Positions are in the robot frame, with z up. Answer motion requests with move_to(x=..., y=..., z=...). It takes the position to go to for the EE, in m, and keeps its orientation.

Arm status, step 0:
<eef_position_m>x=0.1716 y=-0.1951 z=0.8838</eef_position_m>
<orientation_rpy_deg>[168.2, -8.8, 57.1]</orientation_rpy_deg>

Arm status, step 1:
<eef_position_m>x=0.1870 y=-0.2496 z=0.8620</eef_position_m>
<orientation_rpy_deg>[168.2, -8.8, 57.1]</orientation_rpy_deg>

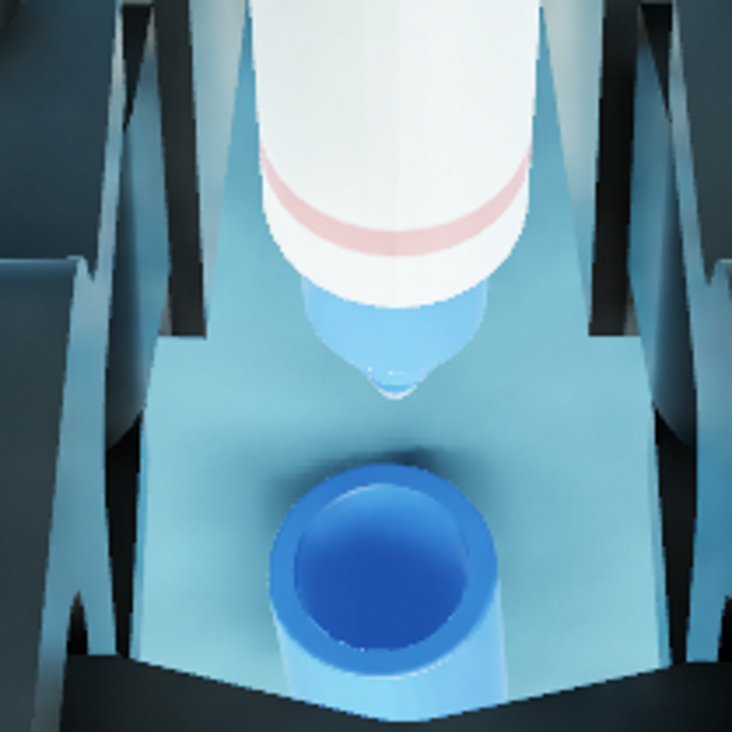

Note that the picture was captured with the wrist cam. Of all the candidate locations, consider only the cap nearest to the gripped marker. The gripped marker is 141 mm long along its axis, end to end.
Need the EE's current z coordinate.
0.8620
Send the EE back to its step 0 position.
move_to(x=0.1716, y=-0.1951, z=0.8838)
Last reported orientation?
[168.2, -8.8, 57.1]
